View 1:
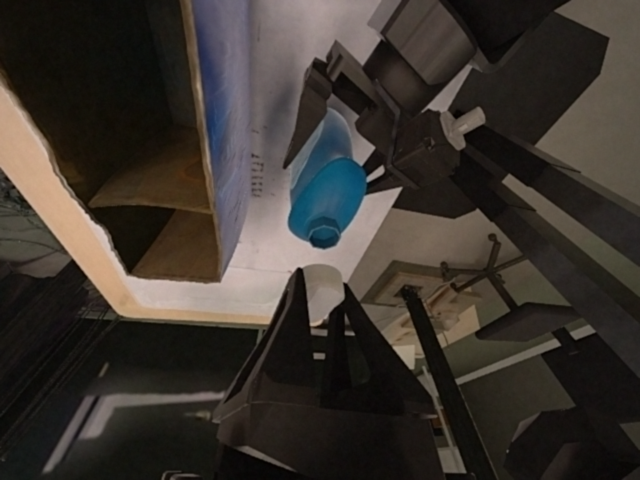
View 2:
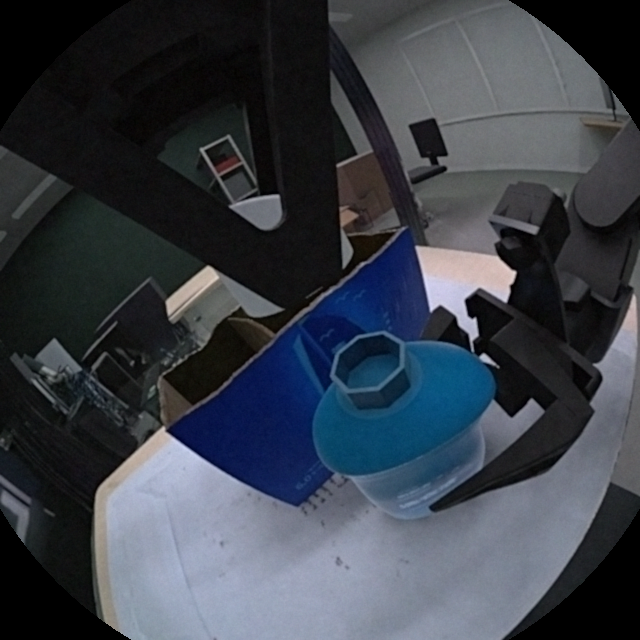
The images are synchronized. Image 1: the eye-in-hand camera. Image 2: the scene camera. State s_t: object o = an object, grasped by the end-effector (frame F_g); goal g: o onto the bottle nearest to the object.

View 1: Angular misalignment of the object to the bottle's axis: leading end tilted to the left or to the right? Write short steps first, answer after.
Leading end at [318, 278]
20 mm back along its center line: [318, 305]
If it were straight, that would be at [320, 306]
The difference has a component of 1.6 px to the left
At about 1.65 px/mm, that's 1.6 / 1.65 = 1.0 mm
Its rear end leans asin(1.0 / 20) = 3° that way, so its leading end points to the right
=> right

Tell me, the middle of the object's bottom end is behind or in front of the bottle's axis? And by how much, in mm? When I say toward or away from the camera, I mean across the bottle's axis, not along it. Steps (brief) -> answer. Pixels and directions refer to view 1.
View 1: leading end at [318, 278], bottle at [324, 238]
View 2: leading end at [296, 276], bottle at [367, 359]
Let g be the gap along the axis, d the offset away from view 1's camera, and s the offset to the right in view 1
s ≈ -6.3 mm
In view 1 it looks 26.4 mm out along the axis: 0.7 g + 0.71 d + 0.02 s = 26.4
In view 2 it looks 26.9 mm out along the axis: 0.71 g - 0.48 d - 0.52 s = 26.9
Solving: g = 35.1 mm, d = 2.7 mm
=> behind, 2.7 mm

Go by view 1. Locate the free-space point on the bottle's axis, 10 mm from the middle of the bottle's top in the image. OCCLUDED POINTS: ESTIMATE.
[325, 247]

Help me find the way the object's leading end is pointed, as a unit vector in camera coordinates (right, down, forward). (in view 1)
[0.00, -0.69, 0.72]

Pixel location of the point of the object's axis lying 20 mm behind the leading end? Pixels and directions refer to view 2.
[255, 210]

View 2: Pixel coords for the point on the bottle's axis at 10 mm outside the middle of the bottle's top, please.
[356, 338]

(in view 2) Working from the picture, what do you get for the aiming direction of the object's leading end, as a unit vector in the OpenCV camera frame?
[0.46, 0.74, 0.48]

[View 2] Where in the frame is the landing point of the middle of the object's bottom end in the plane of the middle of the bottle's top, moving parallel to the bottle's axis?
[347, 363]

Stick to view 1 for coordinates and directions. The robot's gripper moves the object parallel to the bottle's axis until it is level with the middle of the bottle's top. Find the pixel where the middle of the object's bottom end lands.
[316, 241]
